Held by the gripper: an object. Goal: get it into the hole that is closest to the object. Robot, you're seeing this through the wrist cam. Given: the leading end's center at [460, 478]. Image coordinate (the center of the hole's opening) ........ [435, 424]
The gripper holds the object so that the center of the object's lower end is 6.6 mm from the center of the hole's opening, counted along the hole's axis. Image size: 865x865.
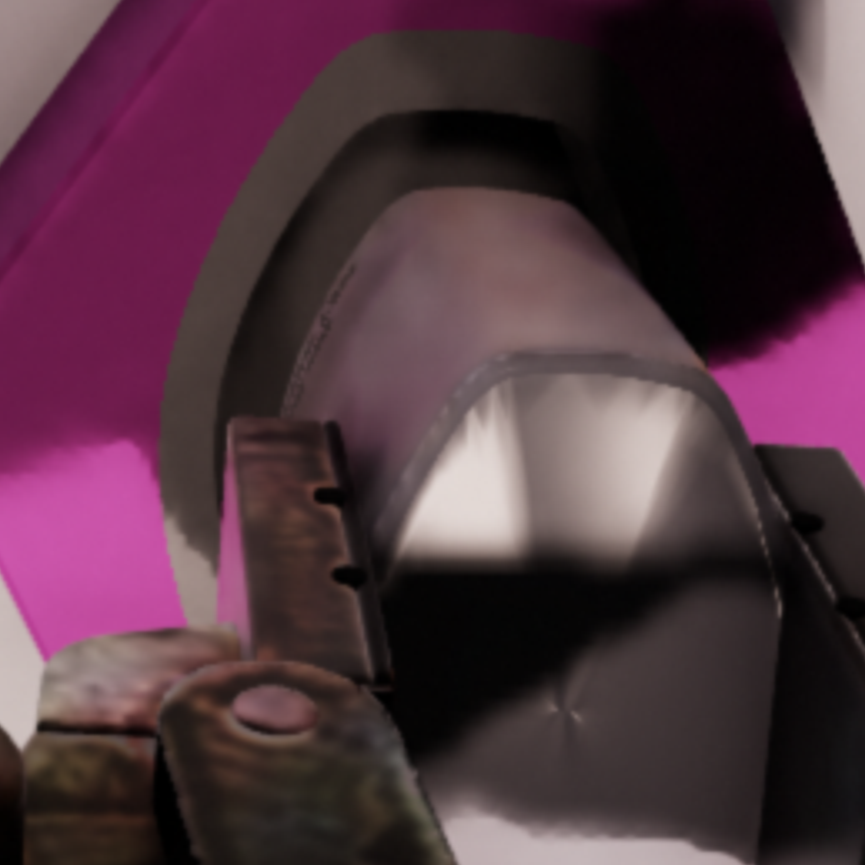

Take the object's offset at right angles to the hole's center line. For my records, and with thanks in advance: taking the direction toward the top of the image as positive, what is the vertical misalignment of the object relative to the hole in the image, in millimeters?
-1.9 mm
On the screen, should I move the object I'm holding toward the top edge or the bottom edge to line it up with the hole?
top
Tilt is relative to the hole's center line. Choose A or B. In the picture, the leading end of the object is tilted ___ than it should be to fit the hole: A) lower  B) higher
A
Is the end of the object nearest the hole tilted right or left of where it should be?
right
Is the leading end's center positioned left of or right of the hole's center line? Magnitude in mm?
right, 0.4 mm
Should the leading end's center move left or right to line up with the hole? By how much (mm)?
left, 0.4 mm
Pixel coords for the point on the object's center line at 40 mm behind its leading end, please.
[549, 679]
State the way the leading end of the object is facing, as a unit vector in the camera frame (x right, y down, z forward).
[0.02, -0.18, 0.98]
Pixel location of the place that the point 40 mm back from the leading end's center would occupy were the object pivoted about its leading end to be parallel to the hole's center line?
[623, 731]
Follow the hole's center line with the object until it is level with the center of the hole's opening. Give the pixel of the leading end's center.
[439, 446]
